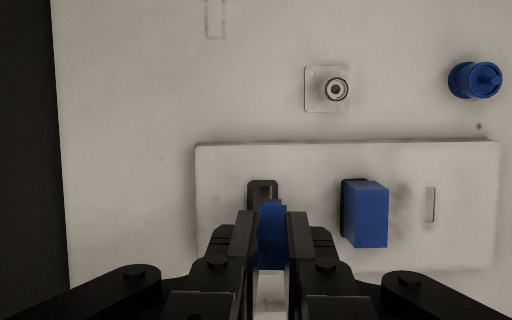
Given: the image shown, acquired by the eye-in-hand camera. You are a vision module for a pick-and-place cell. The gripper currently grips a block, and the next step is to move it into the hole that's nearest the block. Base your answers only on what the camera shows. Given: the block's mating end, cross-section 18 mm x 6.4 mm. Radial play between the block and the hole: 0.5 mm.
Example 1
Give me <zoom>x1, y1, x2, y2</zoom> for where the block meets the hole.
<zoom>200, 150, 320, 270</zoom>
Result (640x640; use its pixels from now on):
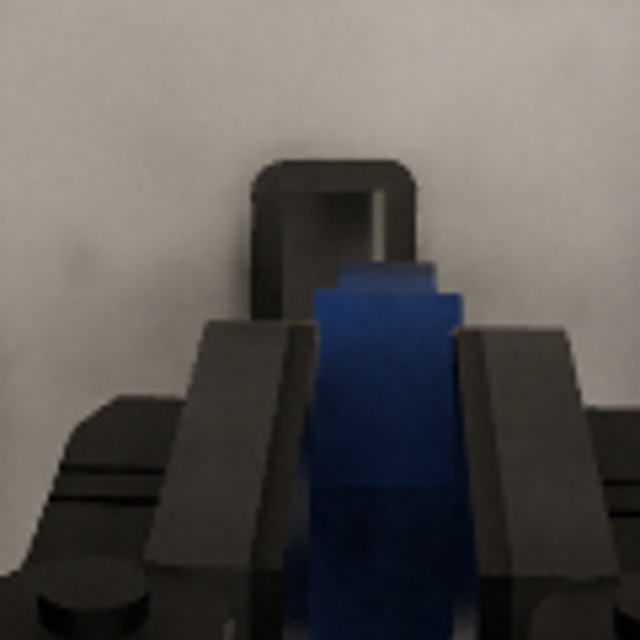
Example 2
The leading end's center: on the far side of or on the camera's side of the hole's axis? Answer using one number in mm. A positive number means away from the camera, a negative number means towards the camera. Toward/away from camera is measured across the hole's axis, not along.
2.6
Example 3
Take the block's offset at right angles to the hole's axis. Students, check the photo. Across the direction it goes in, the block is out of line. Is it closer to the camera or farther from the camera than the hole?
Farther
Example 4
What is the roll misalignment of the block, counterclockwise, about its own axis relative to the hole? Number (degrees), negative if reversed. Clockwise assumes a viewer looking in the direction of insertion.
-1
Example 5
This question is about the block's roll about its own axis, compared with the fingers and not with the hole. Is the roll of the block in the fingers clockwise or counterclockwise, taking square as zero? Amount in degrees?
0 degrees
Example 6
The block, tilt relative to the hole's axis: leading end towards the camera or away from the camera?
towards
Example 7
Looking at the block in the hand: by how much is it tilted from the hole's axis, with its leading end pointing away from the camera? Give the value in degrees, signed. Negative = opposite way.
-4
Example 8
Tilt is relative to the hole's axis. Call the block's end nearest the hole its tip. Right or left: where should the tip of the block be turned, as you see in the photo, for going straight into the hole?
left
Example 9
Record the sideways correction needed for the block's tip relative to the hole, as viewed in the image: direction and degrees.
Left, 7°
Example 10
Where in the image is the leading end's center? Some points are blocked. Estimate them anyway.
(385, 387)
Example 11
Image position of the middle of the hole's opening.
(334, 324)
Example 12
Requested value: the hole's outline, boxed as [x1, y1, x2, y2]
[280, 189, 387, 458]
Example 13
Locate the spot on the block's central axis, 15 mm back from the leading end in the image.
(383, 479)
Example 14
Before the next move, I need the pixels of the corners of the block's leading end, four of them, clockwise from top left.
(338, 259), (435, 261), (430, 512), (336, 510)
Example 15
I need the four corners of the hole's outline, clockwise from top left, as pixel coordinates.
(280, 191), (387, 189), (387, 455), (282, 458)
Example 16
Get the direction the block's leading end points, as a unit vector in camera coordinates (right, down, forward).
[0.04, -0.25, 0.97]
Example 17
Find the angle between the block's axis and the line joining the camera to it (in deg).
22
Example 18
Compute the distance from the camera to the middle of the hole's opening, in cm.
18.4 cm
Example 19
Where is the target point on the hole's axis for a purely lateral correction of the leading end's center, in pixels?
(345, 360)
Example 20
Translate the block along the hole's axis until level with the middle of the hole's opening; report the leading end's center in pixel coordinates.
(371, 350)
